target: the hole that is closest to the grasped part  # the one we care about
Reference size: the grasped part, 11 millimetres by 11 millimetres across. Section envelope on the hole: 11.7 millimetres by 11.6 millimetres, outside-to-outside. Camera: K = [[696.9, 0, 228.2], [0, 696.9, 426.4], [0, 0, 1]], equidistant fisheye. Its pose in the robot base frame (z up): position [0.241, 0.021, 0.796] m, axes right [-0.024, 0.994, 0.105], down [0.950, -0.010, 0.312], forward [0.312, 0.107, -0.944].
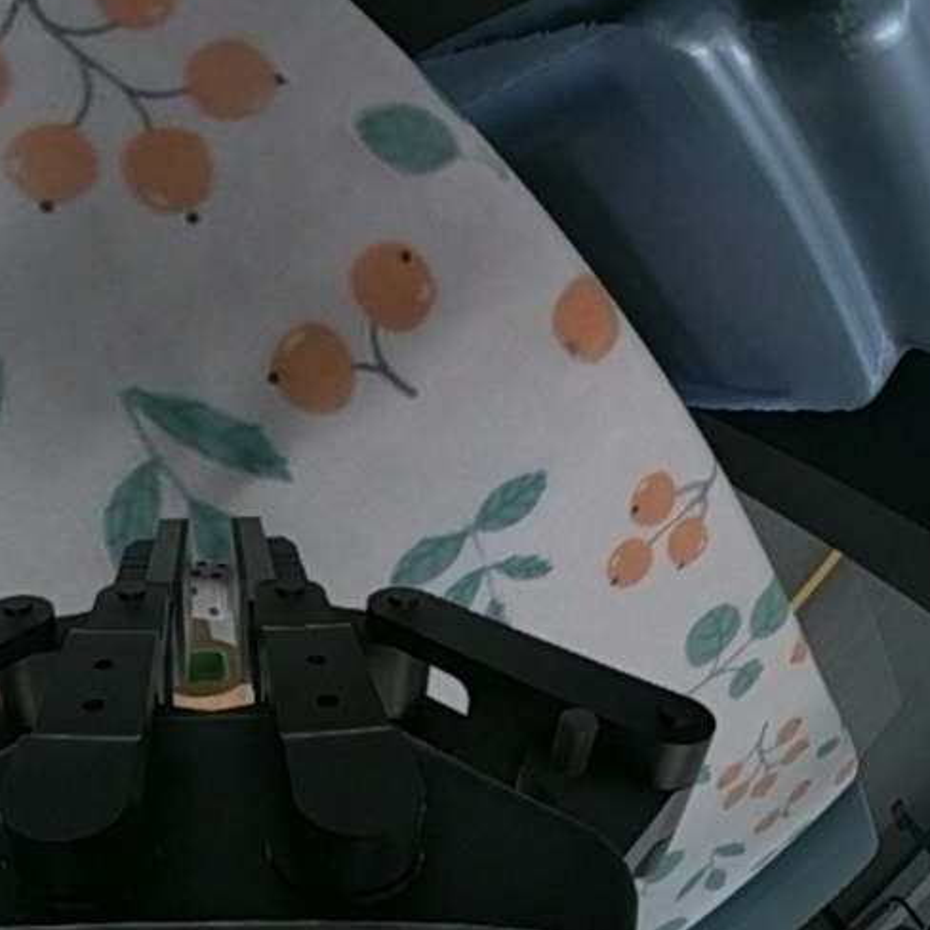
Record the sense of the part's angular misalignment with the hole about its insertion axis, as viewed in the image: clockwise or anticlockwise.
clockwise
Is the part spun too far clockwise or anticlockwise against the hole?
clockwise
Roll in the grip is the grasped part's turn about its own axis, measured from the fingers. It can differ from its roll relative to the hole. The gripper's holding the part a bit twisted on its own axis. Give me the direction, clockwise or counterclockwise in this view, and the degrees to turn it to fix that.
Counterclockwise, 16°
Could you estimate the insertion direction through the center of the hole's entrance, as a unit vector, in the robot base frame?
[1.00, 0.03, 0.00]
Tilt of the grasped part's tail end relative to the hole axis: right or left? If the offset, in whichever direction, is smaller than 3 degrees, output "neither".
neither
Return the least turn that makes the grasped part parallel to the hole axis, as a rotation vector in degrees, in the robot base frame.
[0, 2, 0]
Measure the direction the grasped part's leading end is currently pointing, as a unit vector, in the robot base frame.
[1.00, 0.04, 0.03]
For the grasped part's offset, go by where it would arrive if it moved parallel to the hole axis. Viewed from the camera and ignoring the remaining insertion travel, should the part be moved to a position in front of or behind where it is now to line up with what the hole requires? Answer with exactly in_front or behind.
in_front
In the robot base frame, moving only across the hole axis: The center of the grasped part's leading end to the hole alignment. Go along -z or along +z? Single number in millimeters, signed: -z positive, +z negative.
-2
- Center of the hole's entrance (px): [200, 666]
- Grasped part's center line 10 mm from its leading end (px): [209, 573]
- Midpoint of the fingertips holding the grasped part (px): [211, 569]
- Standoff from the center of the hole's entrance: 15 mm
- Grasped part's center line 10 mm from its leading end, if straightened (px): [209, 573]
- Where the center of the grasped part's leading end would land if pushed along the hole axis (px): [211, 660]
